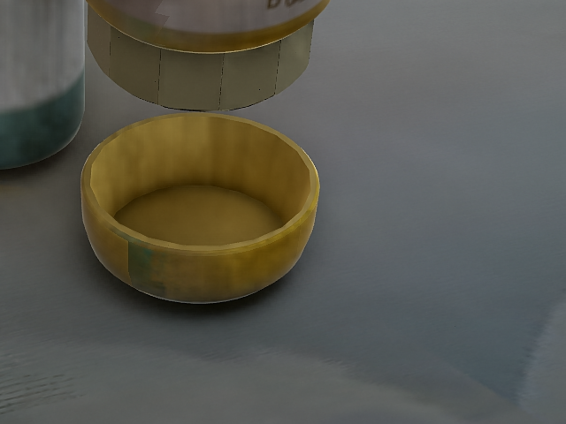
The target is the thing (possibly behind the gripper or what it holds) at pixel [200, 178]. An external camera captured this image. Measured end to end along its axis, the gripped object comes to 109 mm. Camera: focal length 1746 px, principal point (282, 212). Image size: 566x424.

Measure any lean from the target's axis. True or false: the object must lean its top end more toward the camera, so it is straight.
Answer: False
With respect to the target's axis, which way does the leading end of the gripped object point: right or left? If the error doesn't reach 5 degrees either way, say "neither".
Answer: neither
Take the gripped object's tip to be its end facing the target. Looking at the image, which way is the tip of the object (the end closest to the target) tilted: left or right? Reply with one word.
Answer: left
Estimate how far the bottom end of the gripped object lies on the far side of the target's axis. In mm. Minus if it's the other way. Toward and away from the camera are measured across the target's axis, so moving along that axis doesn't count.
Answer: +3.2
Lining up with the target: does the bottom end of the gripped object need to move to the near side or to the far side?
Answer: Near side
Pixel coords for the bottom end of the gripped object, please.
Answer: (200, 45)
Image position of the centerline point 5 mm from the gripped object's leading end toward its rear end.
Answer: (201, 28)
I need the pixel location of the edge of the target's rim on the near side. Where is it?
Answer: (198, 246)
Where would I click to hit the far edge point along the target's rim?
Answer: (203, 116)
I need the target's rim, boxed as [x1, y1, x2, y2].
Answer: [90, 116, 310, 246]
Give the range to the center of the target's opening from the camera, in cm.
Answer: 44.5 cm
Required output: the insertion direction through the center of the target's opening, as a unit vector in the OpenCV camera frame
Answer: [-0.06, 0.80, 0.60]
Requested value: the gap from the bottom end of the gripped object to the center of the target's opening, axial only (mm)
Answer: 37.7 mm
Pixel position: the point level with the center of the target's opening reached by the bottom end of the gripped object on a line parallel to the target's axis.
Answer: (194, 170)
